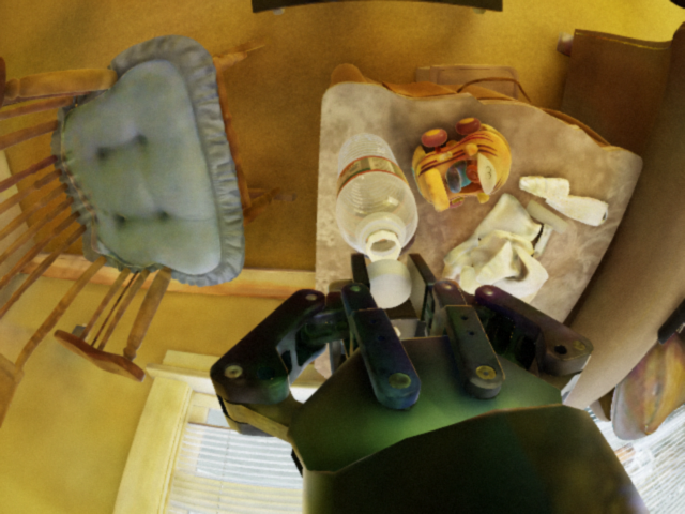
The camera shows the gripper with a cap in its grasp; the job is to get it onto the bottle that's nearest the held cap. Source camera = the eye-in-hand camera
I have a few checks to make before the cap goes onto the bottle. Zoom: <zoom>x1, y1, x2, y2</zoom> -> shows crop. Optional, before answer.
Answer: <zoom>310, 190, 450, 330</zoom>
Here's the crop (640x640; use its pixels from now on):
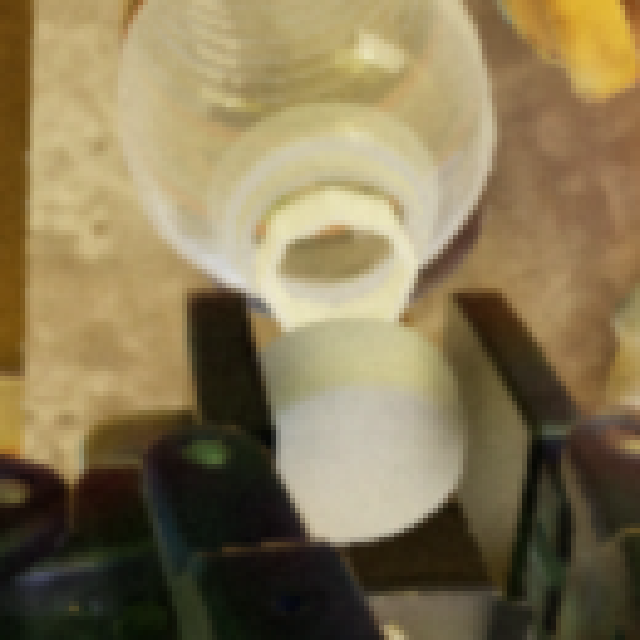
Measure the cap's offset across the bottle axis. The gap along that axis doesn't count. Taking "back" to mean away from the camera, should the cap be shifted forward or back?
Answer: back
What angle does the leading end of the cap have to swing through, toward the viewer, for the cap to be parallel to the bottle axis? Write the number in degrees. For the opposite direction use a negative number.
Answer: +1
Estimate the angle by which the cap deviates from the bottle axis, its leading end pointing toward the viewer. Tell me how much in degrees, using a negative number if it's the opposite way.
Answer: -1
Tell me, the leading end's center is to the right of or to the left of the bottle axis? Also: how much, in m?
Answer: 0.0025 m left
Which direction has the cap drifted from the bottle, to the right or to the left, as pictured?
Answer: It has drifted to the left.
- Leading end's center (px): (342, 408)
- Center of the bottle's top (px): (339, 281)
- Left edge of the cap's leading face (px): (228, 429)
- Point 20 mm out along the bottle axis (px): (356, 370)
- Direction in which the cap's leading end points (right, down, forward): [-0.02, -0.58, 0.82]
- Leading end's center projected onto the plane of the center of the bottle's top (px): (315, 253)
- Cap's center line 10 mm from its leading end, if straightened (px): (351, 464)
